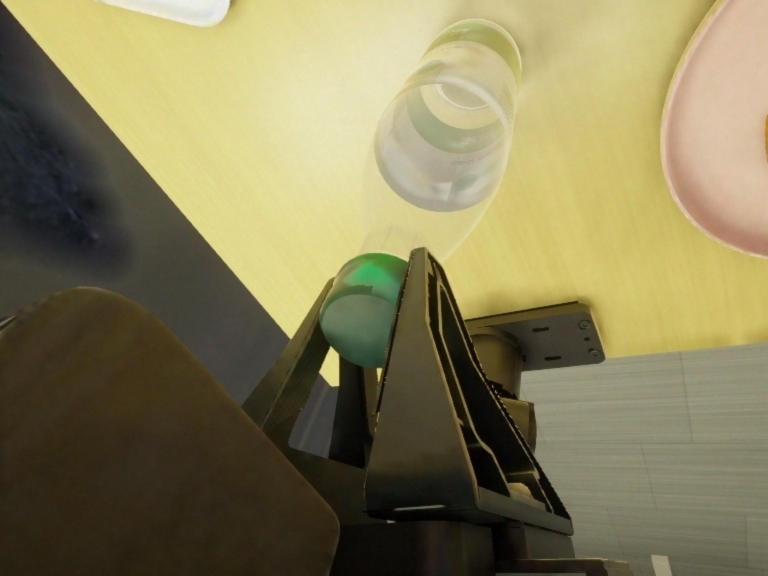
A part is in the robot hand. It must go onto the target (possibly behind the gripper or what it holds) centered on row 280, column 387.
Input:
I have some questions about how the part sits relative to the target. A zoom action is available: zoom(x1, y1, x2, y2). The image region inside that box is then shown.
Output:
zoom(320, 230, 470, 380)
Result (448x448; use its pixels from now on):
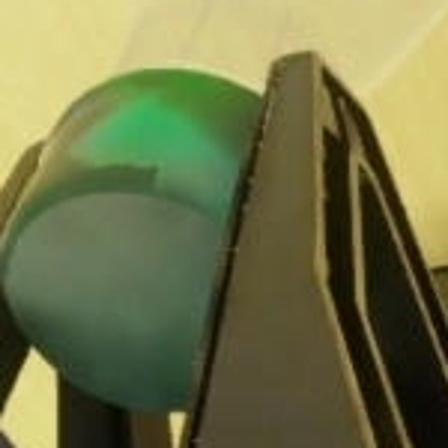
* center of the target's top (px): (202, 151)
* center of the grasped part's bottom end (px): (185, 198)
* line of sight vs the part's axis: 37 degrees
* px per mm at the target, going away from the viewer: 6.7
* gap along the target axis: 5.2 mm
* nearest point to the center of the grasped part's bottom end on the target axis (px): (189, 183)

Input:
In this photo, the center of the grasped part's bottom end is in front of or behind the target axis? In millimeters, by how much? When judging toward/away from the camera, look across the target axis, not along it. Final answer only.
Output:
2.4 mm behind

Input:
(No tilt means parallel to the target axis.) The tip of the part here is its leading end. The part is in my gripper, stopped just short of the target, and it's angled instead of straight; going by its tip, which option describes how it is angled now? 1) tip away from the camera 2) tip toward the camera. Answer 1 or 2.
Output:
1

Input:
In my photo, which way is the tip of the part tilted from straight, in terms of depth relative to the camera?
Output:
Away from the camera
